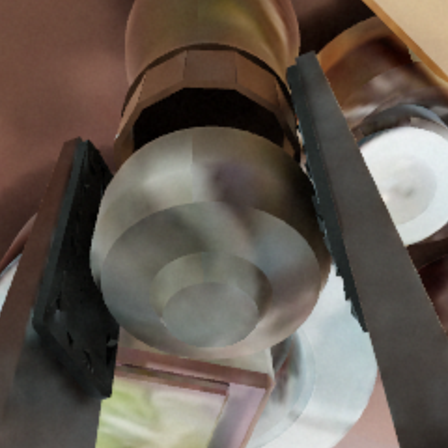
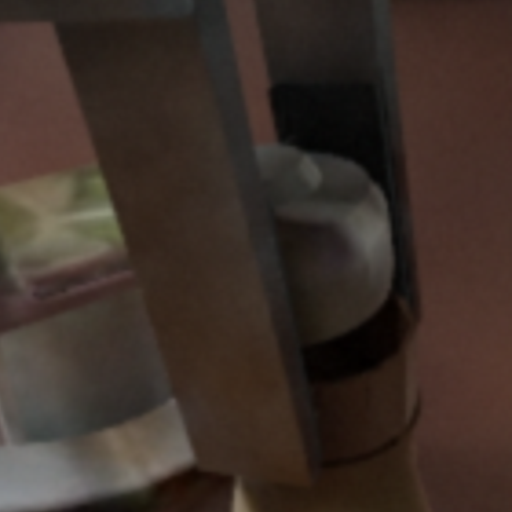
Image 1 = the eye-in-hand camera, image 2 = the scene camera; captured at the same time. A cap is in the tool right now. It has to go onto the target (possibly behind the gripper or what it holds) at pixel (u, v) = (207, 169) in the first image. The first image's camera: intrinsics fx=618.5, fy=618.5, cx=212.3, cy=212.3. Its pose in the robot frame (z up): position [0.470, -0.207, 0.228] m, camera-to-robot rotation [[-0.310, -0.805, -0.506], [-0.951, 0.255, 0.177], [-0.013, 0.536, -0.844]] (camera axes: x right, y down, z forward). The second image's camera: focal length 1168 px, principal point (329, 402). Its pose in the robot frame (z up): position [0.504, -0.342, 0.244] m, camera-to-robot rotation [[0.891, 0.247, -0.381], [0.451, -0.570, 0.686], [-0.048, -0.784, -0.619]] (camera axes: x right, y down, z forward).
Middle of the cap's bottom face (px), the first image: (211, 216)
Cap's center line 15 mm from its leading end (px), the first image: (211, 269)
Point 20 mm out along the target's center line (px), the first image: (204, 226)
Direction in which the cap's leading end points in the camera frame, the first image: [0.00, -0.62, 0.79]
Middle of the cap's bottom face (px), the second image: (281, 293)
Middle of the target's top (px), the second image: (317, 326)
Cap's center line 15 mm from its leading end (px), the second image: (269, 220)
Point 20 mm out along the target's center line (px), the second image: (311, 232)
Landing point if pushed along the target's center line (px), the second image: (283, 312)
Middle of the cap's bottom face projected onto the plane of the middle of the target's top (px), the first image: (211, 205)
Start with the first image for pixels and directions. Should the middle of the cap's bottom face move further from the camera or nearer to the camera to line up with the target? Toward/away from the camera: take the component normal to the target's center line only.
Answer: Nearer
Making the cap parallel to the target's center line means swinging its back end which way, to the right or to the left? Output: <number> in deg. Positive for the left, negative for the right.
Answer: +1
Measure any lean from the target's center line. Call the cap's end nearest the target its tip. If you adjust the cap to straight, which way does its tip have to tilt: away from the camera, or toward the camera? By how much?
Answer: Away from the camera, 6 degrees
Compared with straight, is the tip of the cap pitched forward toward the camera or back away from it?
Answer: The tip is pitched forward toward the camera.
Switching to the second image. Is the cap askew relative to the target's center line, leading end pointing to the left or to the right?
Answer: Right
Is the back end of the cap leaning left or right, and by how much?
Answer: Left, 4°
